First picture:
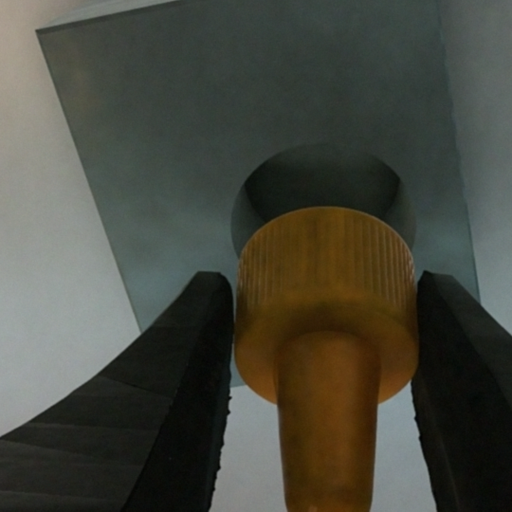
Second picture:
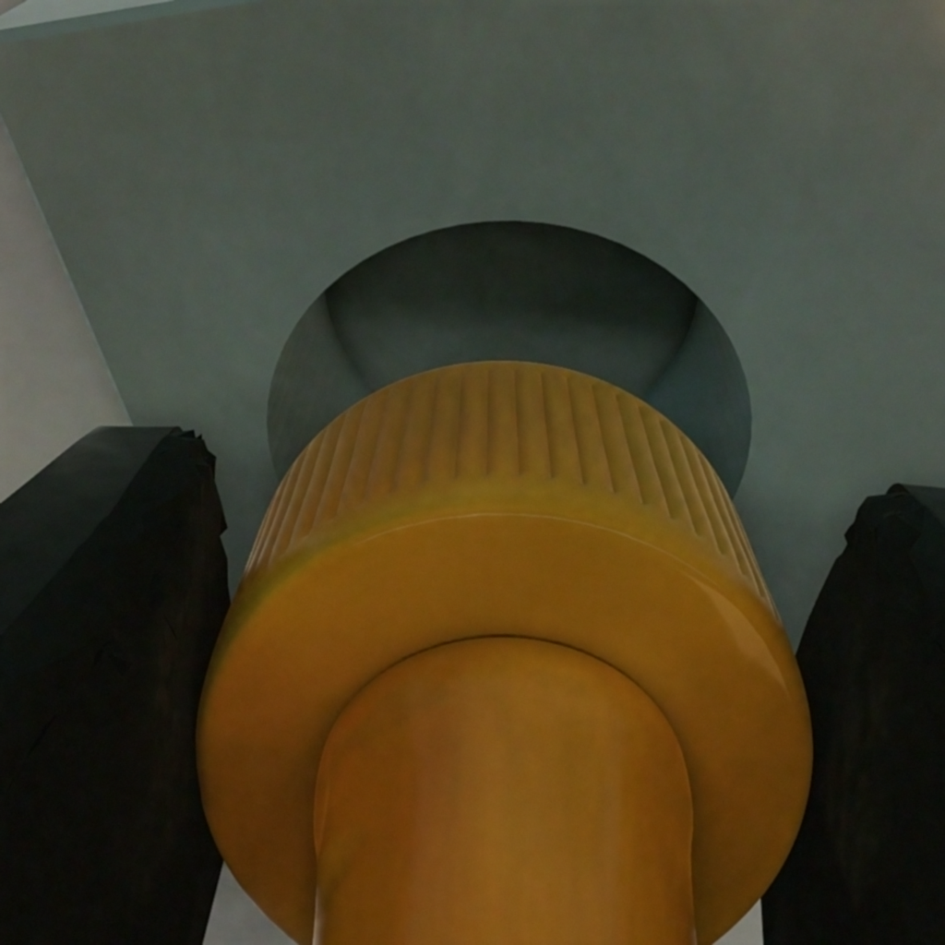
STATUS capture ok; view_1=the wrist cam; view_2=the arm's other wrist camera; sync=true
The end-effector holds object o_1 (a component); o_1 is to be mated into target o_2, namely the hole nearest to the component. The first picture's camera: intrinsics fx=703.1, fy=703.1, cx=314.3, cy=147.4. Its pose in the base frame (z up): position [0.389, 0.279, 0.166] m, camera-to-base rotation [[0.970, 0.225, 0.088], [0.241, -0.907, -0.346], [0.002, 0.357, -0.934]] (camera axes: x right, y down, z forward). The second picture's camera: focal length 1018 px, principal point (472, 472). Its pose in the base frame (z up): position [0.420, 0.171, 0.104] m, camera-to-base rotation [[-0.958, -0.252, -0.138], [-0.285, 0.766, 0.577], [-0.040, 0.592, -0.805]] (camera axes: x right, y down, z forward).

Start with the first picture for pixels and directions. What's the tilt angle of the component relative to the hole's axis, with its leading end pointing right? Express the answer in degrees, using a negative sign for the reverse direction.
1
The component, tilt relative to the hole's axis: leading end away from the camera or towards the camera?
Towards
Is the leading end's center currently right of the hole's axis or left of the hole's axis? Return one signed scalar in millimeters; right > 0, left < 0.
0.2
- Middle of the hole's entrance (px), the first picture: (323, 229)
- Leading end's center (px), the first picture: (325, 270)
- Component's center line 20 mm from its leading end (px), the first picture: (326, 364)
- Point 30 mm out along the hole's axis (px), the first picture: (325, 315)
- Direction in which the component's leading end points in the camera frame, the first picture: [0.00, -0.59, 0.81]
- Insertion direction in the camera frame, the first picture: [0.00, -0.36, 0.93]
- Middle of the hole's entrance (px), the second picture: (506, 449)
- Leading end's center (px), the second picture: (500, 591)
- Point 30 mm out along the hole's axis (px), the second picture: (499, 766)
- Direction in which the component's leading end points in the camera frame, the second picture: [0.02, -0.36, 0.93]
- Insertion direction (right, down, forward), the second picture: [0.04, -0.59, 0.81]
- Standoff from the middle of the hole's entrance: 16.2 mm
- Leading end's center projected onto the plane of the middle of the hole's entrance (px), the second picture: (503, 449)
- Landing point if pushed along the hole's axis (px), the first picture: (324, 229)
